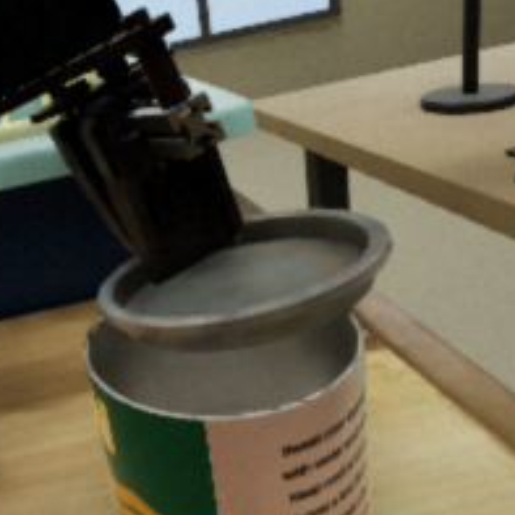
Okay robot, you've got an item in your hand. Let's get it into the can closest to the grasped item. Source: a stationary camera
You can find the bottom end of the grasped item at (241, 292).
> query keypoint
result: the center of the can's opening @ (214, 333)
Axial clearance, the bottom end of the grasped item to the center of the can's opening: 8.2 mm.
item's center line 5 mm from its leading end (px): (235, 273)
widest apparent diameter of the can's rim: 268 px
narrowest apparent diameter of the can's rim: 138 px
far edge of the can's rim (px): (210, 276)
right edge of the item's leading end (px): (372, 263)
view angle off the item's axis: 68°
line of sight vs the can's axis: 59°
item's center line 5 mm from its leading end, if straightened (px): (239, 273)
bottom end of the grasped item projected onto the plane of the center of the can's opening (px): (244, 322)

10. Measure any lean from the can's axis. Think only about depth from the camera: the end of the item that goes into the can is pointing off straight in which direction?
Toward the camera

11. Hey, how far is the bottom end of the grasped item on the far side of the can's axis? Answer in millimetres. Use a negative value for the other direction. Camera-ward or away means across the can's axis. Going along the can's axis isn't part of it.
4

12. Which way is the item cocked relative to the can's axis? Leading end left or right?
right
